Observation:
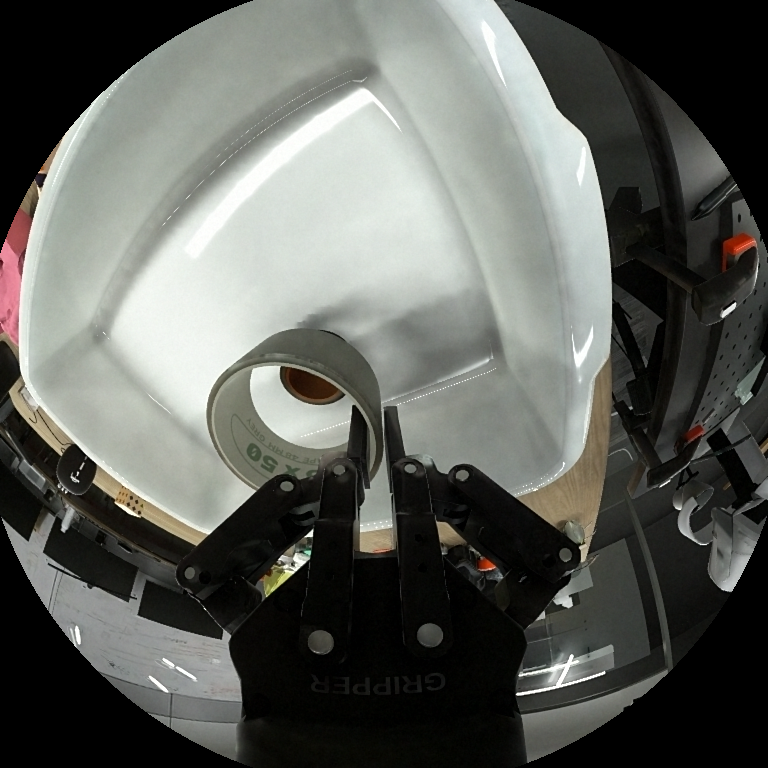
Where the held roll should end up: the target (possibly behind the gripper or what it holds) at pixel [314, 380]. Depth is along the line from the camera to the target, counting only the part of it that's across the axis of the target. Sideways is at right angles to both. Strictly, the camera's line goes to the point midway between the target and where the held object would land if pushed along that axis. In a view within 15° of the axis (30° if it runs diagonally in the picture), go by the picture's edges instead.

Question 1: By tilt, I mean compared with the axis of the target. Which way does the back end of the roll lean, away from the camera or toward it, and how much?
Toward the camera, 17 degrees.
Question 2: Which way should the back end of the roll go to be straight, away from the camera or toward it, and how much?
Away from the camera, 17 degrees.
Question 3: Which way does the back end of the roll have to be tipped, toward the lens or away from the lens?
Away from the lens
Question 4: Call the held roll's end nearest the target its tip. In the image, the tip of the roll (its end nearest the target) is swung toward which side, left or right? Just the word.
right
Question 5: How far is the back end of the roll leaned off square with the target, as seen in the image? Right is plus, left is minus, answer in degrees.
-4°
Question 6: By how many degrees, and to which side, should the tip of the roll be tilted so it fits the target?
4° to the left
